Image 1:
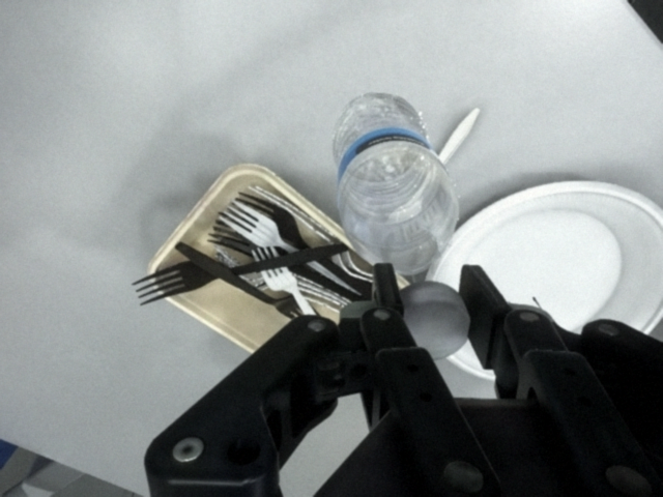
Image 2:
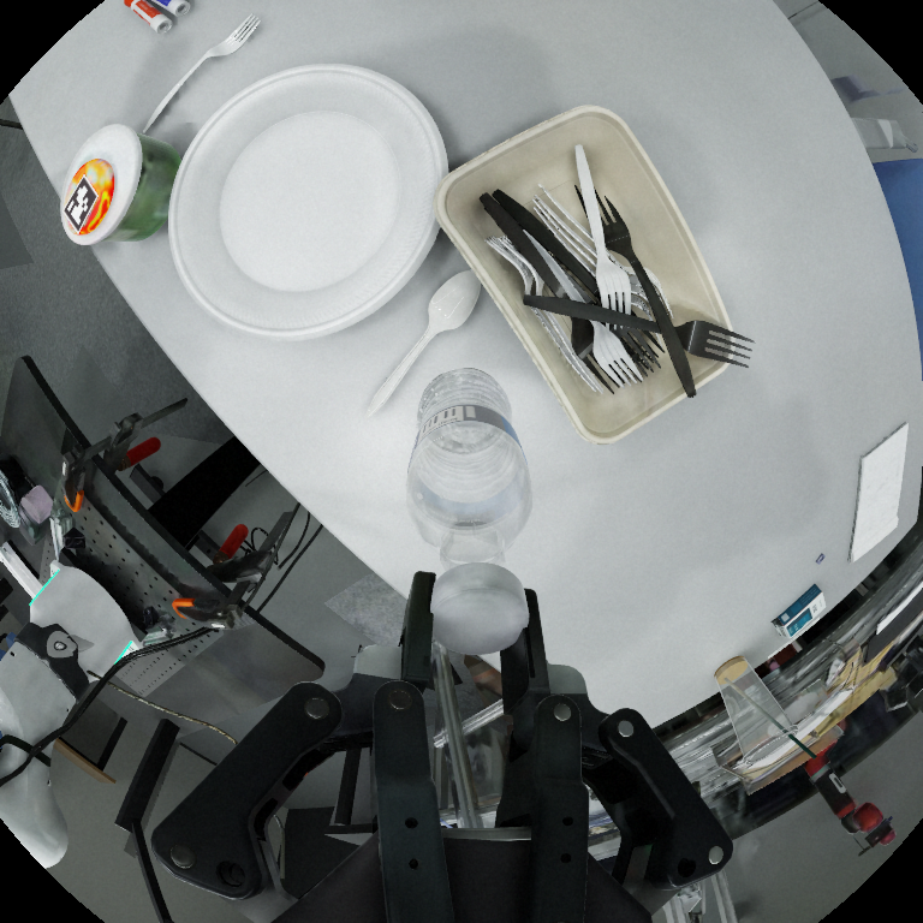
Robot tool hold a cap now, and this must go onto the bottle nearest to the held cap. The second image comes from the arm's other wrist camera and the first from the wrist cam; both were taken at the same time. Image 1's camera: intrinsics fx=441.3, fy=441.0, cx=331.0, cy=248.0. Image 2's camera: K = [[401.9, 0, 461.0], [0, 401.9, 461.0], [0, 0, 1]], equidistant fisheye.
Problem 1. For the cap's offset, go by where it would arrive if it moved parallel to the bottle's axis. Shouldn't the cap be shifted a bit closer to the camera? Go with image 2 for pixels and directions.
No
